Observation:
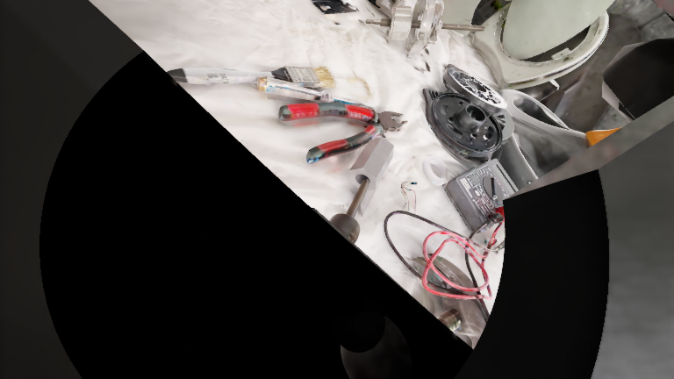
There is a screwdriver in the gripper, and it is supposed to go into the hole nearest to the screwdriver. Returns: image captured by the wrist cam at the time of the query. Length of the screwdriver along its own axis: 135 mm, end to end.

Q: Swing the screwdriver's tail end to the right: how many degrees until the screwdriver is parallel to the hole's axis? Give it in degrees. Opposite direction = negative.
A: -1
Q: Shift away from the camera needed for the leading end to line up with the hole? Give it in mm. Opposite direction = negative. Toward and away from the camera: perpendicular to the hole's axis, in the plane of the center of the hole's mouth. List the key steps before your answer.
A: Leading end at (367, 179), hole at (362, 180)
Gap along the axis ≈ 1.6 mm
Pushed straight in, it lands at (368, 178)
Its miss has a component of 3.9 px nearer to the camera
Scale that way ≈ 0.86 px/mm
Offset = 3.9 / 0.86 = 4.5 mm
Answer: 4.5
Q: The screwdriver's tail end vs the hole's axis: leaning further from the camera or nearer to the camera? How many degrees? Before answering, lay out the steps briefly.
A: If it were straight, the screwdriver would be seen about 47° from end-on
It's seen about 38° from end-on
Its tail end leans 47 - 38 = 9° nearer to the camera, so its leading end points further from the camera
Answer: 9 deg nearer
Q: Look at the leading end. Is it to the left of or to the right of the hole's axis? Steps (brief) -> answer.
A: Leading end at (367, 179), hole at (362, 180)
Gap along the axis ≈ 1.6 mm
Pushed straight in, it lands at (368, 178)
Its miss has a component of 4.1 px to the right
Scale that way ≈ 1.26 px/mm
Offset = 4.1 / 1.26 = 3.3 mm
Answer: Right
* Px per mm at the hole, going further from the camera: 0.8
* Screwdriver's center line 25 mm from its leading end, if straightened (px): (354, 202)
